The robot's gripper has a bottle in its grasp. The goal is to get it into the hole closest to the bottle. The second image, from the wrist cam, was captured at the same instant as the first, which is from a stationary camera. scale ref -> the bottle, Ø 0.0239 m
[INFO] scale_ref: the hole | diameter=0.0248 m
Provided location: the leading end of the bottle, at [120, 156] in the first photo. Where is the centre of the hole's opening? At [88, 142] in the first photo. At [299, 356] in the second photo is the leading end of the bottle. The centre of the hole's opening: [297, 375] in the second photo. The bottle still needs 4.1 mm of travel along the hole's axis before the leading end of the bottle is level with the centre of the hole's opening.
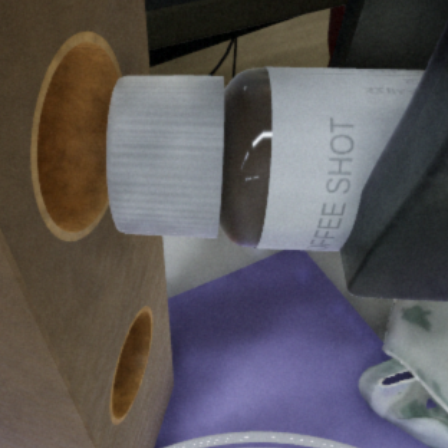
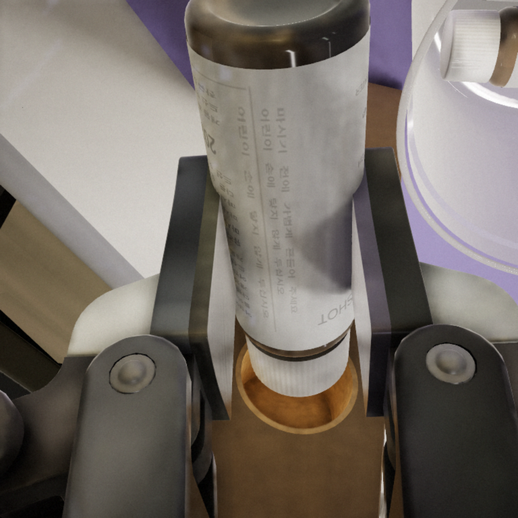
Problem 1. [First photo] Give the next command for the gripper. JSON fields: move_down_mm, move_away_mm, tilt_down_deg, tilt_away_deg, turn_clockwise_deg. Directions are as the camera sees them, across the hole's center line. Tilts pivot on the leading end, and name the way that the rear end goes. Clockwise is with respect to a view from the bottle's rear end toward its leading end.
{"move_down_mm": -1.3, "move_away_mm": -1.9, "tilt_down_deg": 7, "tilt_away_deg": -11, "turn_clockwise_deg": 0}
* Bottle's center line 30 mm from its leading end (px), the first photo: [341, 162]
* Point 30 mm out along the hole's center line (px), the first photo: [315, 178]
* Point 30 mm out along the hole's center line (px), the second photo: [328, 292]
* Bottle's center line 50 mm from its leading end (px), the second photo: [286, 171]
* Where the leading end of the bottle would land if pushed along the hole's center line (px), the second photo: [295, 366]
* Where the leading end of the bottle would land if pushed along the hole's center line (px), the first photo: [93, 152]
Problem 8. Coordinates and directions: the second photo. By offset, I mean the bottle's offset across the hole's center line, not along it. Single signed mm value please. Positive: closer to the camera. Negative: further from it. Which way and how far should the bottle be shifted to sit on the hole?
2.1
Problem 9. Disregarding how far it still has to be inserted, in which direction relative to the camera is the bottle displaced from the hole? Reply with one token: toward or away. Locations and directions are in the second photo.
away
